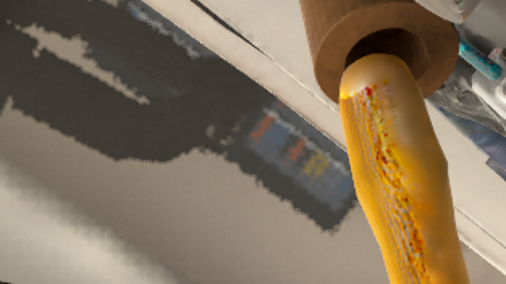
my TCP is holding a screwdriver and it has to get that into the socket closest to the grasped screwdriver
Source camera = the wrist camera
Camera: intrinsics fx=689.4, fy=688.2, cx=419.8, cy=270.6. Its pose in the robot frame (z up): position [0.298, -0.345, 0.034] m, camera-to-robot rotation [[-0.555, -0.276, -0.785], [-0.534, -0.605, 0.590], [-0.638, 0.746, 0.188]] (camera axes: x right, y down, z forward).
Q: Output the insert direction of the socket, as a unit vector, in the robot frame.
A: [0.00, 0.91, -0.41]
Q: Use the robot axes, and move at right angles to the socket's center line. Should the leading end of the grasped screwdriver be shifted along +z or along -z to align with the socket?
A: -z
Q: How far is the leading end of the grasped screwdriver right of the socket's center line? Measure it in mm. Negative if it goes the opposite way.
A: -4.3
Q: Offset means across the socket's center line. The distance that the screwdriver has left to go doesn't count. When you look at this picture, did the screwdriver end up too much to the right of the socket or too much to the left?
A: left
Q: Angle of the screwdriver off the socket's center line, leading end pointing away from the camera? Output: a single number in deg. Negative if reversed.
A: -2
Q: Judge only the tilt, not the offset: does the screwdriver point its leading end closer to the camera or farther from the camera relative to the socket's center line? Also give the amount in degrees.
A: Closer, 2°
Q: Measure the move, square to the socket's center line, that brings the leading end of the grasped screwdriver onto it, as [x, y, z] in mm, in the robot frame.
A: [-2.3, -1.5, -3.4]
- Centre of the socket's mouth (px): [388, 62]
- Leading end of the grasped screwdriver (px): [372, 70]
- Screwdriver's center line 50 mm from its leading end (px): [417, 236]
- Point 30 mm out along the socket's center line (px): [414, 152]
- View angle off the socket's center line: 46°
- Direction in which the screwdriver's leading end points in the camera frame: [-0.23, -0.87, 0.43]
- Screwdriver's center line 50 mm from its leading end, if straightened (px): [416, 232]
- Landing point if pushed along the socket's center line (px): [371, 66]
